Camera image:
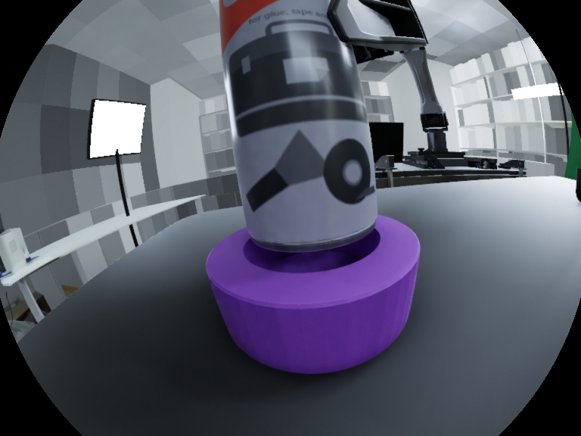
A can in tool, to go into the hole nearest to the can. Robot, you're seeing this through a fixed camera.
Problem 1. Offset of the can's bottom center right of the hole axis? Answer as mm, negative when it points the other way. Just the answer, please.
+1.3
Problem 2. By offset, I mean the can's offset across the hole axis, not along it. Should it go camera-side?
Yes.
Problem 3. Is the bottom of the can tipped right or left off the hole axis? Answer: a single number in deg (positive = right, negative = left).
+1
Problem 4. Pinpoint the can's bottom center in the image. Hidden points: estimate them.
(312, 226)
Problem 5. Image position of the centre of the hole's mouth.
(310, 237)
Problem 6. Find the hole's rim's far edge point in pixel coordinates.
(309, 218)
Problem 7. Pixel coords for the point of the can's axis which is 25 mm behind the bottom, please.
(304, 164)
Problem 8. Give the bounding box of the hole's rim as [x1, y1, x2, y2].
[242, 217, 380, 272]
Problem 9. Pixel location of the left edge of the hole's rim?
(245, 243)
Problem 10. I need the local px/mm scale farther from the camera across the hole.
0.9
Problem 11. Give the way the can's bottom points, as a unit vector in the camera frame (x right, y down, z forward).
[0.15, 0.96, 0.25]
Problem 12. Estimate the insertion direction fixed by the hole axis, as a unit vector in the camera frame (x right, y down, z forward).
[0.13, 0.96, 0.26]
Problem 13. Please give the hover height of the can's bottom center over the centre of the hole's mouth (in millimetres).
3.0
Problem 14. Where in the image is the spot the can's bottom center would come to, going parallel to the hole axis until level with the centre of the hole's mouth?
(313, 232)
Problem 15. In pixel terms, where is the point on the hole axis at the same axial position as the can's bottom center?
(310, 230)
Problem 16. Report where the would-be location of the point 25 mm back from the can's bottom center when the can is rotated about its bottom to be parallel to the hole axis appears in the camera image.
(306, 164)
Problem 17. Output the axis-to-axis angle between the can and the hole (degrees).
1
